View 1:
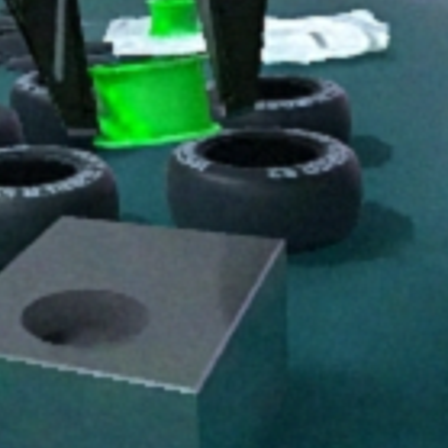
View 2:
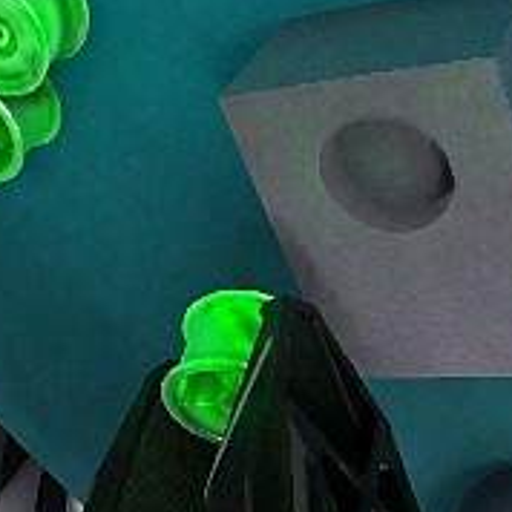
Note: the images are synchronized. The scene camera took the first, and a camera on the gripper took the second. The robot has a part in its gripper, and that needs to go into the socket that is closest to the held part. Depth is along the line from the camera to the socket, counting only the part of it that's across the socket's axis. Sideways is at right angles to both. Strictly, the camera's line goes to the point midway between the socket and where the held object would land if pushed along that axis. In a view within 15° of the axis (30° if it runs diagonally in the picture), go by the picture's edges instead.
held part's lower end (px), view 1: (156, 136)
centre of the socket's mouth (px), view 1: (84, 316)
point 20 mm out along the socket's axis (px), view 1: (77, 204)
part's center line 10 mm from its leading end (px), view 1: (147, 75)
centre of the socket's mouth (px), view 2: (385, 175)
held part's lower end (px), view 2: (253, 338)
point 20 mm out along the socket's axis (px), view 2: (344, 254)
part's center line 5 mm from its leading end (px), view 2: (246, 365)
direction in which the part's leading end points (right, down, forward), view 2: [0.15, -0.71, 0.68]
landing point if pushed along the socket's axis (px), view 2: (326, 210)
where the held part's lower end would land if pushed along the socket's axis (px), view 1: (165, 313)

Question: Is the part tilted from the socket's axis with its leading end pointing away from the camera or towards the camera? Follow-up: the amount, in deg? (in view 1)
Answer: towards, 11 degrees

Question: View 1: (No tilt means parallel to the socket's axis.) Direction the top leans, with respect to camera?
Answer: Away from the camera.

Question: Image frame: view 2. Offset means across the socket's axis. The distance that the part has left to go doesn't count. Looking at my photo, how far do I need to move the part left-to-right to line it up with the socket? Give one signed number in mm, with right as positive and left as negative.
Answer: +5.5 mm

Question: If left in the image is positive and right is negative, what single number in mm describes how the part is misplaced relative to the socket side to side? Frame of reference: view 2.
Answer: +5.5 mm
